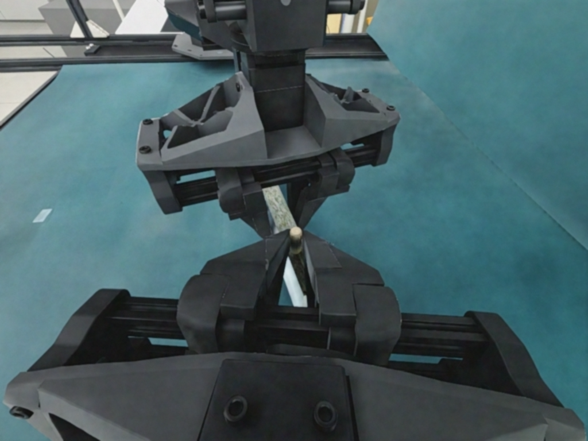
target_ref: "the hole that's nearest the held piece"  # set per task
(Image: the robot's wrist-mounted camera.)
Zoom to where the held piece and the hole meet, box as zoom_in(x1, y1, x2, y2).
zoom_in(240, 180, 340, 280)
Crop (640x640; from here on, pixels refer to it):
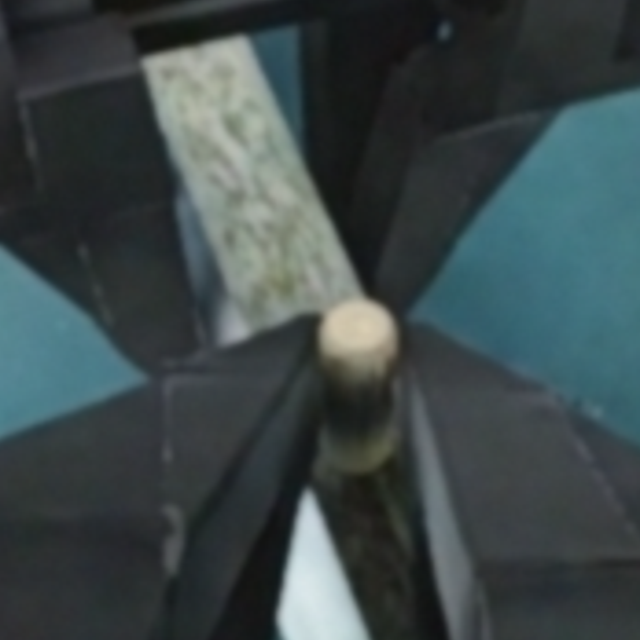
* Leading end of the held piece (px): (355, 451)
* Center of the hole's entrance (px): (361, 443)
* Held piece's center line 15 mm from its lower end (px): (357, 376)
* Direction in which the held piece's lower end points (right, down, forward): [-0.01, 0.63, 0.78]
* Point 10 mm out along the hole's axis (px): (365, 395)
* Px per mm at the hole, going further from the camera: 7.3
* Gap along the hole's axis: 0.2 cm
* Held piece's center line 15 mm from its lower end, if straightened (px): (360, 376)
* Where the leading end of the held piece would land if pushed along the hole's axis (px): (354, 460)

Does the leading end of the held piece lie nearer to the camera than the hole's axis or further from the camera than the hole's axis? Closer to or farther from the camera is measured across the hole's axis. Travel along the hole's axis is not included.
Nearer

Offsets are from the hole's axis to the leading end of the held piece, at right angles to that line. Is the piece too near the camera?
Yes

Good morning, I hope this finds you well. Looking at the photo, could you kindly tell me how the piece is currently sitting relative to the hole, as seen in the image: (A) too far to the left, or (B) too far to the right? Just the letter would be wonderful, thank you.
A

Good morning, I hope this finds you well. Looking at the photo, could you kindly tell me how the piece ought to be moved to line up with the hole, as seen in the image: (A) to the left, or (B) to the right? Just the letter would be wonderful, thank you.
B
